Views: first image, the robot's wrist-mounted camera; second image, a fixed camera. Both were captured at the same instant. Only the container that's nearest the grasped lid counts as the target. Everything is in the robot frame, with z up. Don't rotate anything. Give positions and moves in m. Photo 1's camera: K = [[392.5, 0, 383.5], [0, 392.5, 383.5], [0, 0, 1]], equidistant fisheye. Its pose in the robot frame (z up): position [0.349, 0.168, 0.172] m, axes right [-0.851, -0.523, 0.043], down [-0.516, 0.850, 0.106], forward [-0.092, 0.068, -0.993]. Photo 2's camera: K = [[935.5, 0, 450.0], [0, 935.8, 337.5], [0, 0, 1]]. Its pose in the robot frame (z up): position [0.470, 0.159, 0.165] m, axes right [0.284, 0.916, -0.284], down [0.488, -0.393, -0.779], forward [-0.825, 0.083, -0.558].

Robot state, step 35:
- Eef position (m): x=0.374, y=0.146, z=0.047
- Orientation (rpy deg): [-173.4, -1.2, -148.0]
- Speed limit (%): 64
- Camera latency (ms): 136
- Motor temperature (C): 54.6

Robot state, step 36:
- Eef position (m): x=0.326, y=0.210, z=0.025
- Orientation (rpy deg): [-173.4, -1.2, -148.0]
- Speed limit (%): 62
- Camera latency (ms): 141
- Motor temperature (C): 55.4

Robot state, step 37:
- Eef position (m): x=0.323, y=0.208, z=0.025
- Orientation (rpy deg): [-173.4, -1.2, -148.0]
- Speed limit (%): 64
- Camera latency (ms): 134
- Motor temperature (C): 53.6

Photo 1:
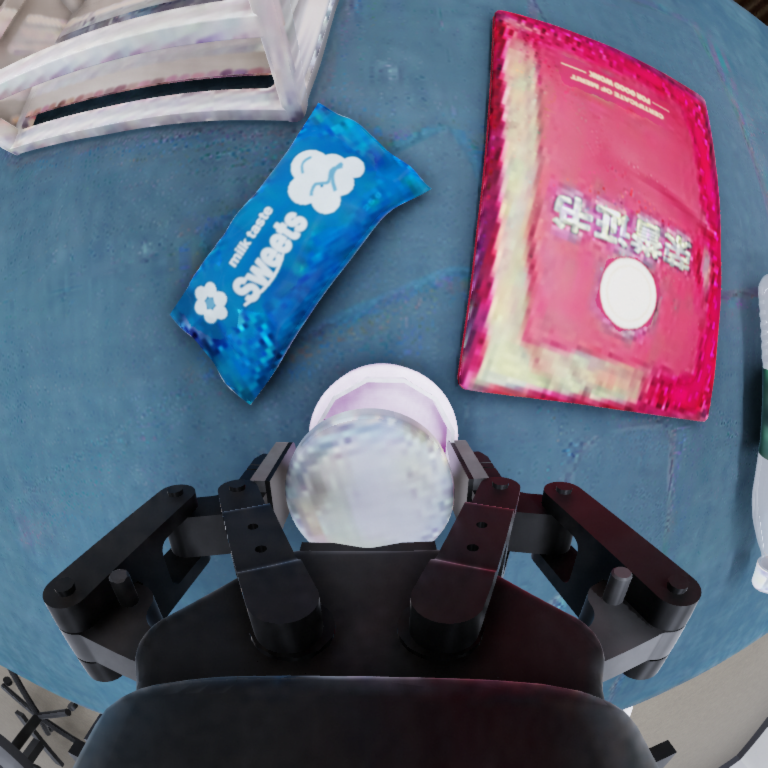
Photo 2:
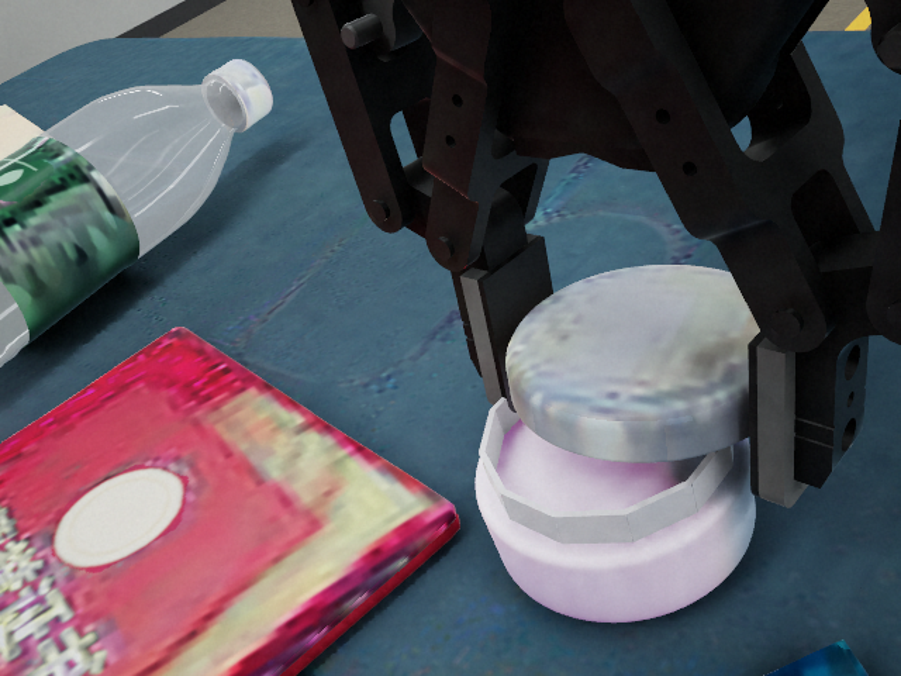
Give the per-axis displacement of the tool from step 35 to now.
x=-0.051, y=0.062, z=-0.022
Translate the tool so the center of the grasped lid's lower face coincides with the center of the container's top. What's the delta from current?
x=0.002, y=-0.014, z=-0.005
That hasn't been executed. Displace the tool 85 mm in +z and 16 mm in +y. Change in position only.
x=0.000, y=0.016, z=0.085
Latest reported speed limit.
64%
